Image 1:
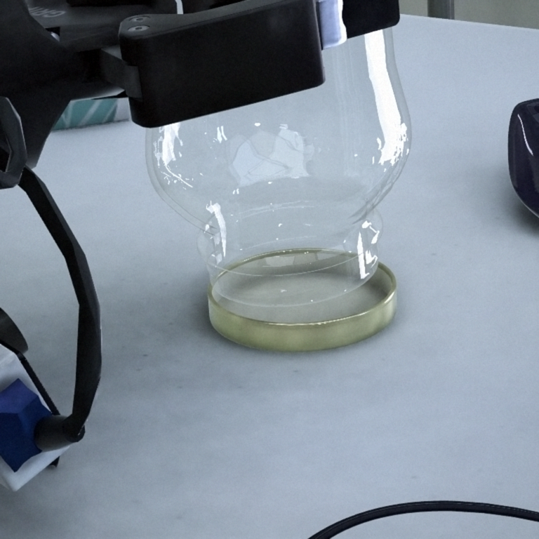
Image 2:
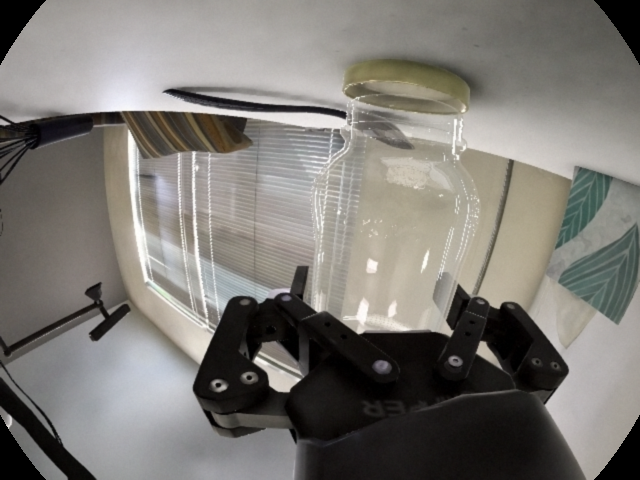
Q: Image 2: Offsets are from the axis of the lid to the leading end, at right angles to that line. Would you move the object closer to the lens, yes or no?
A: No

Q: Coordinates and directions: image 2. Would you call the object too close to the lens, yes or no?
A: Yes

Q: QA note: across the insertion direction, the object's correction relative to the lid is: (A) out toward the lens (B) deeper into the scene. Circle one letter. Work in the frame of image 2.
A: B

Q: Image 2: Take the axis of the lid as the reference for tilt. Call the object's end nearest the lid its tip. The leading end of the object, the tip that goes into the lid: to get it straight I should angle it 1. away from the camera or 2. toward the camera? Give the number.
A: 2

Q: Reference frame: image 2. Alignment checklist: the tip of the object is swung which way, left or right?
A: left

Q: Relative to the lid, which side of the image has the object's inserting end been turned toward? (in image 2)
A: Left
